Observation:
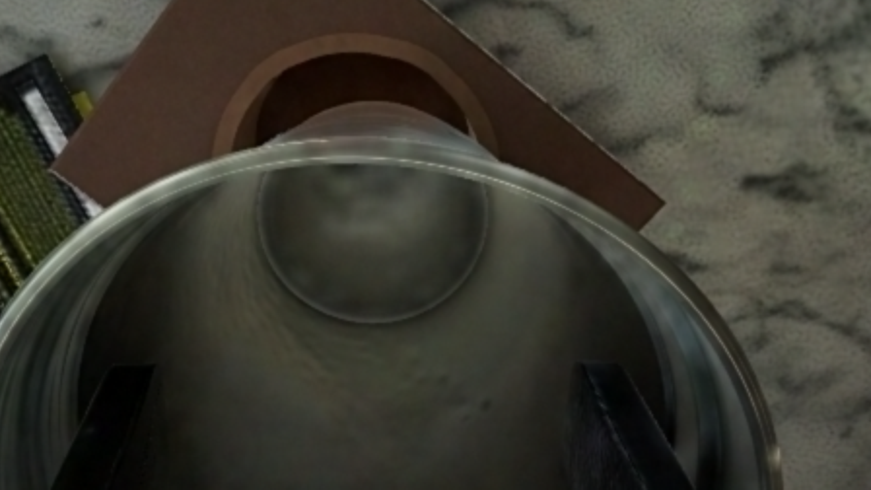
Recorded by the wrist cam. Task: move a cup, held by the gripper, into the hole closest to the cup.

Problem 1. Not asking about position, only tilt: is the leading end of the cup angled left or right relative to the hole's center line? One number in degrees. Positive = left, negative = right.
2

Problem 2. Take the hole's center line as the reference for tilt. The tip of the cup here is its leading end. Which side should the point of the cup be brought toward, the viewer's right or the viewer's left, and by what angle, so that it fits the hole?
The viewer's right, 2°

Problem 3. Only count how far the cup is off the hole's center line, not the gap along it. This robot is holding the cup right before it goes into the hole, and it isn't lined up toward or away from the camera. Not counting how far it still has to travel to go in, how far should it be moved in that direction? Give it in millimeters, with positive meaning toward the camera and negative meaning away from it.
+5 mm

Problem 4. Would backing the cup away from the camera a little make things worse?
Yes
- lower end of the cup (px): [375, 211]
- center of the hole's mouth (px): [355, 177]
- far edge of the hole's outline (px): [337, 293]
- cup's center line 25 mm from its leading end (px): [374, 244]
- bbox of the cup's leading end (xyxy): [262, 101, 486, 315]
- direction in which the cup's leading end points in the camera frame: [0.00, -0.22, 0.97]
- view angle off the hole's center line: 16°
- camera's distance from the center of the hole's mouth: 21.6 cm
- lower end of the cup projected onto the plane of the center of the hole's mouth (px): [376, 198]
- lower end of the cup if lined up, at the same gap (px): [352, 189]
